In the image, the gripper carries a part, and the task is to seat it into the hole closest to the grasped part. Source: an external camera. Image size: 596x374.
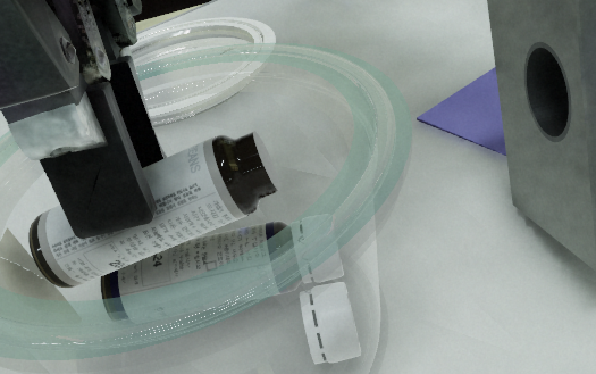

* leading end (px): [267, 160]
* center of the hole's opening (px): [546, 92]
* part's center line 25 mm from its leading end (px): [187, 194]
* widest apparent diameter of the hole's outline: 91 px
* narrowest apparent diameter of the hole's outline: 39 px
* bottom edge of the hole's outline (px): [555, 136]
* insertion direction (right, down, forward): [0.97, -0.22, -0.06]
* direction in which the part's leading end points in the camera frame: [0.91, -0.38, -0.15]
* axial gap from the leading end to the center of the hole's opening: 79.0 mm
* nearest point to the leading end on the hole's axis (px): [266, 157]
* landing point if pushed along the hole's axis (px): [549, 95]
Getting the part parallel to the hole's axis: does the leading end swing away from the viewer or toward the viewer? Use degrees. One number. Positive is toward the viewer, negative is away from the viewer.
-4.4
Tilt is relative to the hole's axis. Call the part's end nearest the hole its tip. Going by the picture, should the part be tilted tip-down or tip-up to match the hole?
tip-down
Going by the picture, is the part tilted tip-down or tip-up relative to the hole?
tip-up
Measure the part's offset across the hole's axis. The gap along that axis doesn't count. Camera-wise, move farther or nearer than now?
Farther
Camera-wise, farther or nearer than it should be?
Nearer
